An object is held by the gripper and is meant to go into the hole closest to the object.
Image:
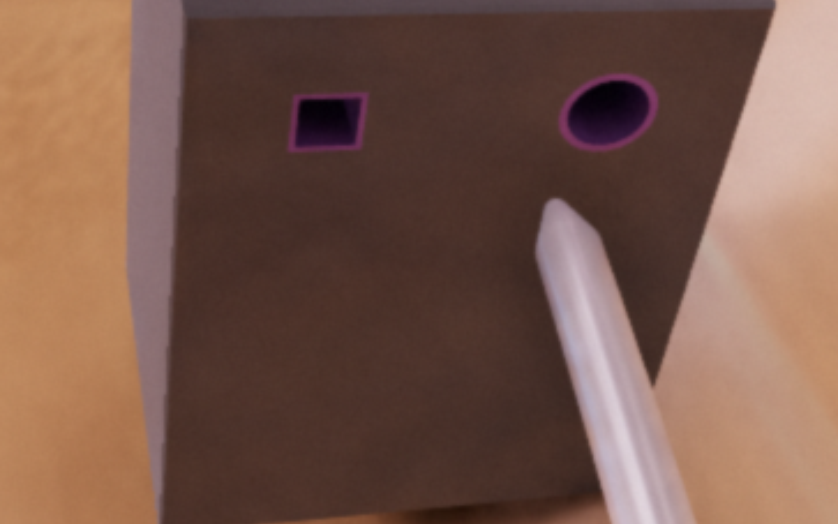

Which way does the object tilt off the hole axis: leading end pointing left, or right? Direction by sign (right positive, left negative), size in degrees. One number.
2
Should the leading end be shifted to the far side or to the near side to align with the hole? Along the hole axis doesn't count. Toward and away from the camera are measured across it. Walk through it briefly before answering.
Leading end at (555, 207), hole at (608, 113)
Gap along the axis ≈ 10.7 mm
Pushed straight in, it lands at (517, 104)
Its miss has a component of 41.8 px to the near side
Scale that way ≈ 10.03 px/mm
Offset = 41.8 / 10.03 = 4.2 mm
Answer: Far side
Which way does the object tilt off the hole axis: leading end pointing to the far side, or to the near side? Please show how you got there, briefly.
Leading end at (555, 207)
20 mm back along its center line: (618, 413)
If it were straight, that would be at (640, 438)
The difference has a component of 28.9 px to the near side
At about 10.08 px/mm, that's 28.9 / 10.08 = 2.9 mm
Its back end leans asin(2.9 / 20) = 8° that way, so its leading end points to the far side
Answer: Far side
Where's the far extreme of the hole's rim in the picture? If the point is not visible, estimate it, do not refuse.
(619, 141)
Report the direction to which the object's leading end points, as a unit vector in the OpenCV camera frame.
[-0.17, -0.60, 0.78]
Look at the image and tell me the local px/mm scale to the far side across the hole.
9.8
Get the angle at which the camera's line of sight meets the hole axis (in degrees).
45°
